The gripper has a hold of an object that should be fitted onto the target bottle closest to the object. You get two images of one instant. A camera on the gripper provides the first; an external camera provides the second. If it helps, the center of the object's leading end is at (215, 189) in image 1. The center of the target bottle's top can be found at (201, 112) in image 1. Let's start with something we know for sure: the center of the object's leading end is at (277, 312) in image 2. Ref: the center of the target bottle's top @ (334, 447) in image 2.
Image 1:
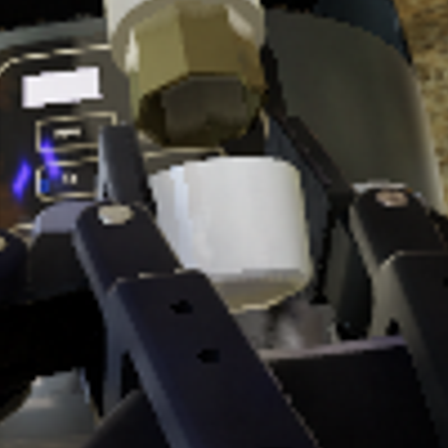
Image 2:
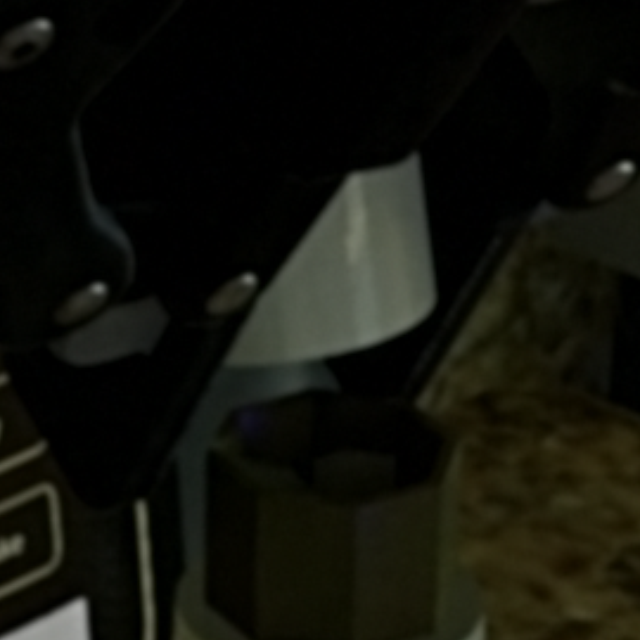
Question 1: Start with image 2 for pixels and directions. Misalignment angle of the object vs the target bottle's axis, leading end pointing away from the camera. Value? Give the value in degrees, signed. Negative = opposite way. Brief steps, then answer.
If it were straight, the object would be seen about 64° from end-on
It's seen about 72° from end-on
Its back end leans 72 - 64 = 8° farther from the camera, so its leading end points closer to the camera
Answer: -8

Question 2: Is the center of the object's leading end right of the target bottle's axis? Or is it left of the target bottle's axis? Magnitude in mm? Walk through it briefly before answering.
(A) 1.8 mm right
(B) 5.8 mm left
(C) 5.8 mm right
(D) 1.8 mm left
Leading end at (277, 312), target bottle at (334, 447)
Gap along the axis ≈ 12.3 mm
Pushed straight on, it lands at (275, 424)
Its miss has a component of 59.1 px left
Scale that way ≈ 10.18 px/mm
Offset = 59.1 / 10.18 = 5.8 mm
Answer: B

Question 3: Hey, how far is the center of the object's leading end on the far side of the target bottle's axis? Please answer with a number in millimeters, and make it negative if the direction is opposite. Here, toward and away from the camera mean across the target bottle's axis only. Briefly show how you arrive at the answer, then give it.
Image 2: leading end at (277, 312), target bottle at (334, 447)
Image 1: leading end at (215, 189), target bottle at (201, 112)
Let g be the gap along the axis, d the offset away from image 2's camera, and s the offset to the right in image 2
s ≈ -5.8 mm
In image 2 it looks 12.9 mm out along the axis: 0.88 g + 0.47 d = 12.9
In image 1 it looks 0.3 mm across the axis (right is positive): -0.77 d - 0.64 s = 0.3
Solving: g = 12.3 mm, d = 4.4 mm
Answer: 4.4

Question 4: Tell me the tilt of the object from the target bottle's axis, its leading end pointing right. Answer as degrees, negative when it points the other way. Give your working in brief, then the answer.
Leading end at (277, 312)
10 mm back along its center line: (266, 214)
If it were straight, that would be at (279, 219)
The difference has a component of 13.6 px left
At about 10.39 px/mm, that's 13.6 / 10.39 = 1.3 mm
Its back end leans asin(1.3 / 10) = 7° that way, so its leading end points right
Answer: 7

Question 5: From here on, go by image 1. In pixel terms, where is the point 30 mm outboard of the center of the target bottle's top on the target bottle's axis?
(224, 259)

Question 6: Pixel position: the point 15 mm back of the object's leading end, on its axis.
(225, 268)

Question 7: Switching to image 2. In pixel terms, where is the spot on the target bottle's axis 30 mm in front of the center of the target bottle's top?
(341, 166)

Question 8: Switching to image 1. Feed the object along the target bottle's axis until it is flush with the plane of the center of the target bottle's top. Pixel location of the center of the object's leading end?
(206, 133)
